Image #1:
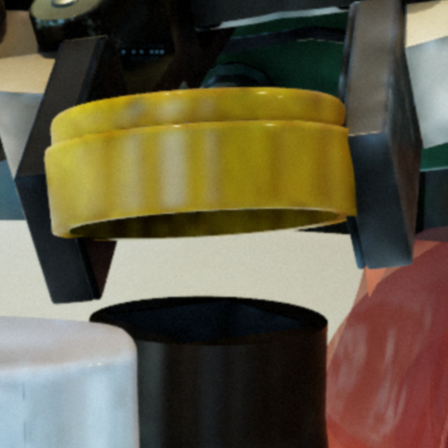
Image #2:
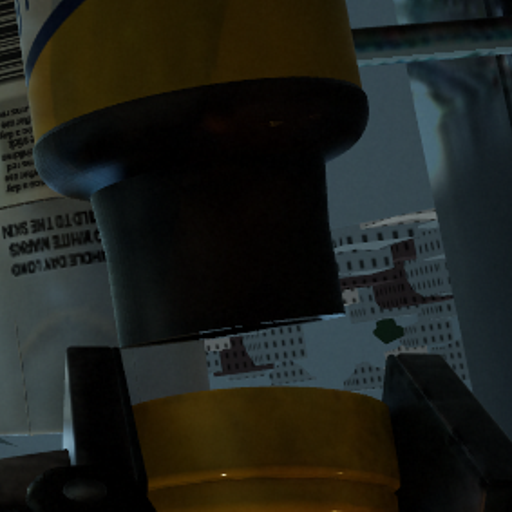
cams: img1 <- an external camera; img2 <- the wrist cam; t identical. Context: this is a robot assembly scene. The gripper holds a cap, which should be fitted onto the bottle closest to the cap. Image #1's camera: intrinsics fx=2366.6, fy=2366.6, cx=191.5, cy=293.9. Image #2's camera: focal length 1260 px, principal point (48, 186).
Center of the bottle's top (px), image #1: (208, 318)
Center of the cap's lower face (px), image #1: (204, 224)
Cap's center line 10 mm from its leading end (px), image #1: (199, 148)
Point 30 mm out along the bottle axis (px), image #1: (209, 92)
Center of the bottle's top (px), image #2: (231, 332)
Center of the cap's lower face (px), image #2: (242, 424)
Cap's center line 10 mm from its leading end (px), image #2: (248, 497)
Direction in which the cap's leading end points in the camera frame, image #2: [-0.02, -0.91, 0.41]
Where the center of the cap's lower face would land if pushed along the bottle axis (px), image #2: (227, 333)
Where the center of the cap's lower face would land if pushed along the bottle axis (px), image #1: (203, 318)
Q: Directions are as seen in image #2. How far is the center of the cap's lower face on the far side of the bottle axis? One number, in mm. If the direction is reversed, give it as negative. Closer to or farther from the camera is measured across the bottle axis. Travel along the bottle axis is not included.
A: -0.2
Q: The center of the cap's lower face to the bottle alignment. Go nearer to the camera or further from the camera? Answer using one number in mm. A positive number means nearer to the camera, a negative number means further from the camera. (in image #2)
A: -0.2
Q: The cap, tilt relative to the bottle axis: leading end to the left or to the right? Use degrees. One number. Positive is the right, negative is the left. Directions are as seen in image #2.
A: +4
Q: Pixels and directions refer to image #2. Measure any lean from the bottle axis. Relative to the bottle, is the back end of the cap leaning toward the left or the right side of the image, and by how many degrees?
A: Toward the left side, 4 degrees
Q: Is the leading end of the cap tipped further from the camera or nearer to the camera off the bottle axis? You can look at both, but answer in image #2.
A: Further
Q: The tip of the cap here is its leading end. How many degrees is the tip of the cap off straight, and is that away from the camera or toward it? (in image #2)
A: 15°, away from the camera
